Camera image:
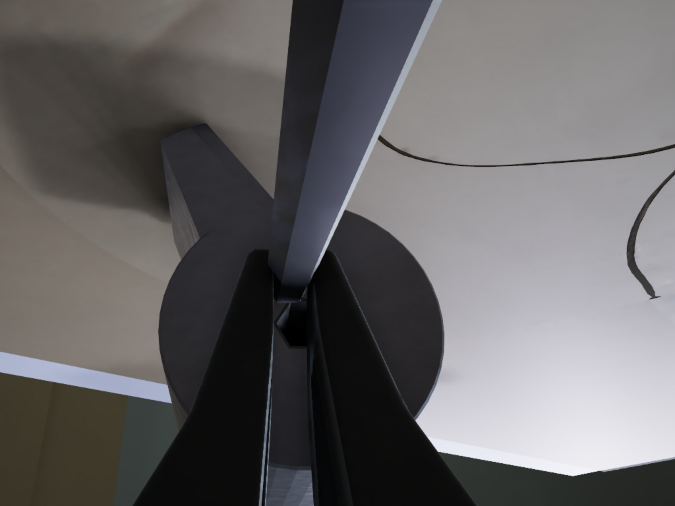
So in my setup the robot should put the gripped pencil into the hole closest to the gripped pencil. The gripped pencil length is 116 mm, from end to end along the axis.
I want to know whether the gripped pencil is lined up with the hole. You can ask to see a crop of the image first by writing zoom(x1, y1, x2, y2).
zoom(120, 130, 430, 440)
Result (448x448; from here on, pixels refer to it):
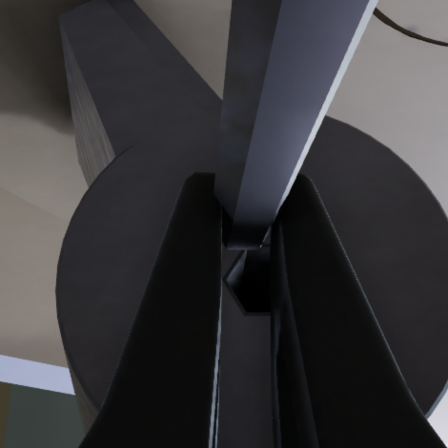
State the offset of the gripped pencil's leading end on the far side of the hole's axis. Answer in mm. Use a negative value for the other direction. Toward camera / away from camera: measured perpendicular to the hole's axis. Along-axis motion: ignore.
-6
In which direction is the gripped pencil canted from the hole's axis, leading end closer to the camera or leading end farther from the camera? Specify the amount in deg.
16° farther
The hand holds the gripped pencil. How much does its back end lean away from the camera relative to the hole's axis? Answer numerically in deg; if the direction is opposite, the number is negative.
-16
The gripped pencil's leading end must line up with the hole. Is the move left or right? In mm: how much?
4 mm right
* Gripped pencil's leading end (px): (242, 223)
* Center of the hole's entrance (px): (267, 279)
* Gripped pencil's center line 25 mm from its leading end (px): (255, 177)
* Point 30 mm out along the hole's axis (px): (292, 178)
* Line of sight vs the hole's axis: 22°
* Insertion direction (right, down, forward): [-0.13, 0.46, 0.88]
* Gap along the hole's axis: 28 mm
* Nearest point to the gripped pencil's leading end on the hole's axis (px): (290, 187)
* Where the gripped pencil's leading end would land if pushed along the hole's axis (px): (227, 310)
